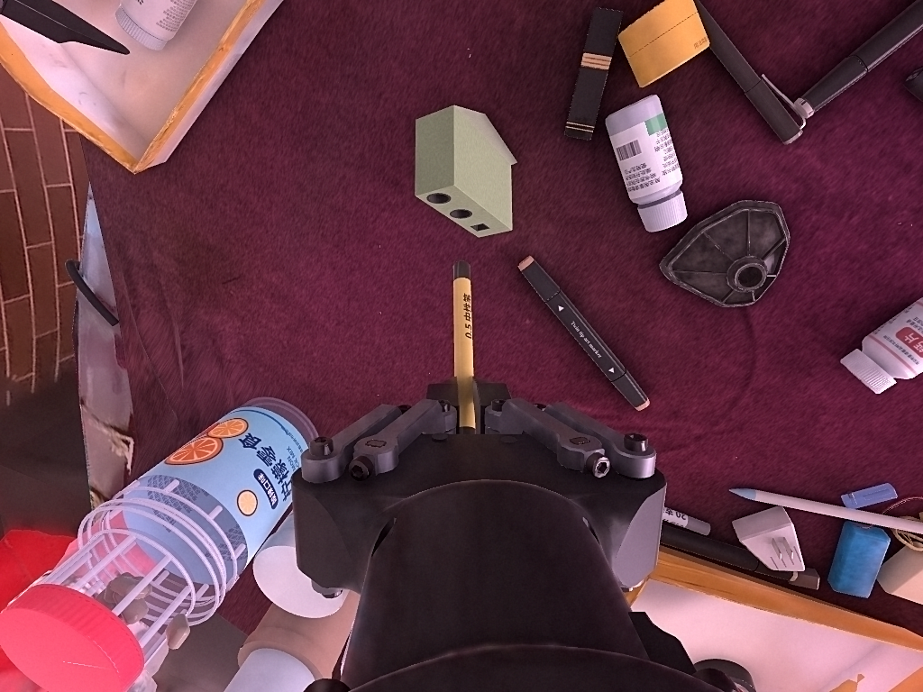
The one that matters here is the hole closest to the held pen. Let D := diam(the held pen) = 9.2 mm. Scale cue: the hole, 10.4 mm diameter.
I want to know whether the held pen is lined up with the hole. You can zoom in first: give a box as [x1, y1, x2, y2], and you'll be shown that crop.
[360, 180, 520, 340]
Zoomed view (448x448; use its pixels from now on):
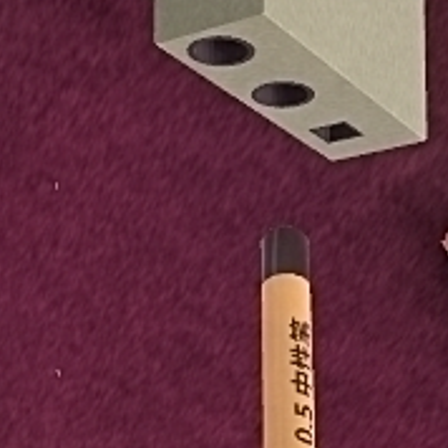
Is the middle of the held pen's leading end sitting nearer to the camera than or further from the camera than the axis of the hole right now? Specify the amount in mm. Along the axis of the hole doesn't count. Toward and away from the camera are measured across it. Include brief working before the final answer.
Leading end at [284, 238], hole at [283, 94]
Gap along the axis ≈ 31.9 mm
Pushed straight in, it lands at [283, 83]
Its miss has a component of 11.8 px nearer to the camera
Scale that way ≈ 2.09 px/mm
Offset = 11.8 / 2.09 = 5.6 mm
So: 5.6 mm nearer
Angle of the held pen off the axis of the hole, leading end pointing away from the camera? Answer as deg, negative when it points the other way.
20
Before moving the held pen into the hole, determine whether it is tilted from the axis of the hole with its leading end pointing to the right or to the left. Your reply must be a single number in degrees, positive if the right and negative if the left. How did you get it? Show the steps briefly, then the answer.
Leading end at [284, 238]
30 mm back along its center line: [287, 367]
If it were straight, that would be at [285, 388]
The difference has a component of 2.2 px to the right
At about 5.27 px/mm, that's 2.2 / 5.27 = 0.4 mm
Its rear end leans asin(0.4 / 30) = 1° that way, so its leading end points to the left
So: -1
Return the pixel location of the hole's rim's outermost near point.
[282, 84]
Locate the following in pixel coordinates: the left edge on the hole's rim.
[257, 95]
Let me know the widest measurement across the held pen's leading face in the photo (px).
46
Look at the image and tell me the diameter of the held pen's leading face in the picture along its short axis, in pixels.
29
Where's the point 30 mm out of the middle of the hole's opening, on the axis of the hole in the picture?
[283, 237]
